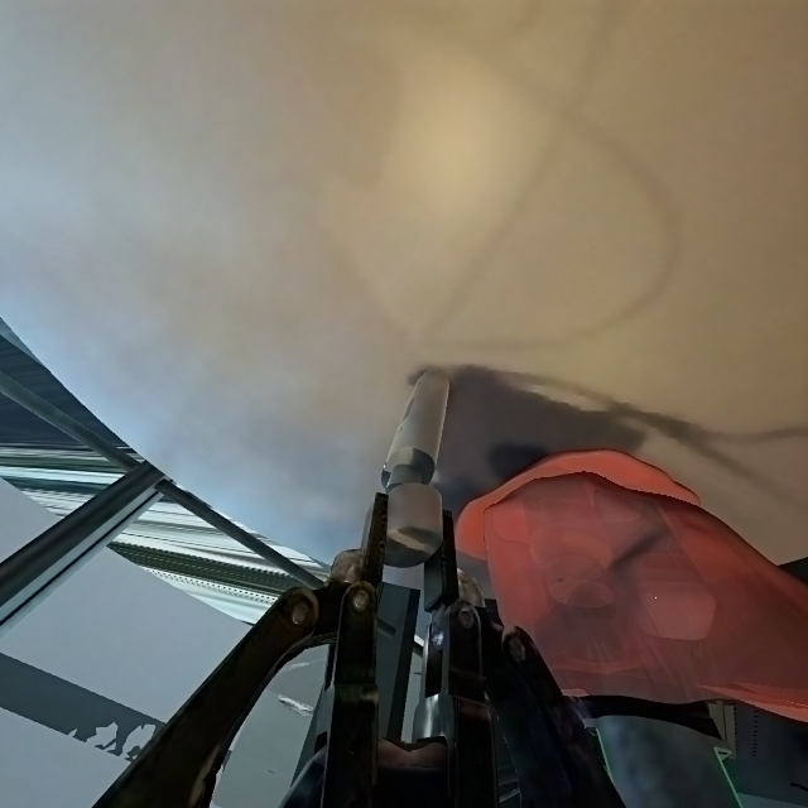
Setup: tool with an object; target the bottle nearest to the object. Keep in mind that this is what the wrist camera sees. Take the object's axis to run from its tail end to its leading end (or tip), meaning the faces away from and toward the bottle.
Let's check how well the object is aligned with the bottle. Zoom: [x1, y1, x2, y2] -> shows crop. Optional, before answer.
[320, 440, 450, 570]
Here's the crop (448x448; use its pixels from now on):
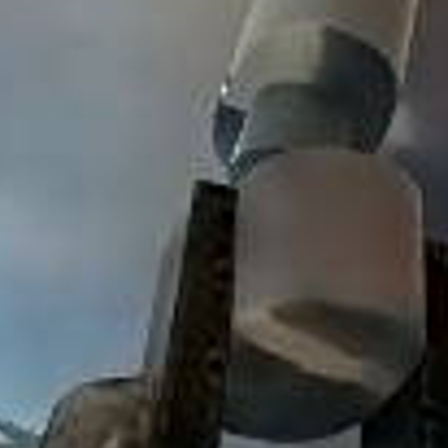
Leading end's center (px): (305, 233)
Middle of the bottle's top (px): (282, 187)
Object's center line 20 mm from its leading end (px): (296, 377)
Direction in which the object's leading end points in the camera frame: [0.07, -0.64, 0.77]
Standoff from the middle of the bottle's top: 9 mm
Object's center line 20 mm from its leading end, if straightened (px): (273, 365)
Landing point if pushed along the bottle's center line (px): (317, 183)
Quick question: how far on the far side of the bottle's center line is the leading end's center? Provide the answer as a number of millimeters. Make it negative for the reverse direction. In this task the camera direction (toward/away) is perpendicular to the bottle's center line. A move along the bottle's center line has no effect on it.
-3
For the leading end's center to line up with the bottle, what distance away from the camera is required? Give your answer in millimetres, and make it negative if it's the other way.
+3
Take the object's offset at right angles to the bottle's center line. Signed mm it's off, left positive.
-5 mm
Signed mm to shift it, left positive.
5 mm
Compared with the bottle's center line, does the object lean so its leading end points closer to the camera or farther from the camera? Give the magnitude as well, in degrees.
Closer, 5 deg
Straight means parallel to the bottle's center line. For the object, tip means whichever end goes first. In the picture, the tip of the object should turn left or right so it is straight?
right
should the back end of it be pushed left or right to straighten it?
left
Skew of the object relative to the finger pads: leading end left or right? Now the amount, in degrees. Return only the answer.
0 deg
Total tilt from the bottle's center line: 11 deg
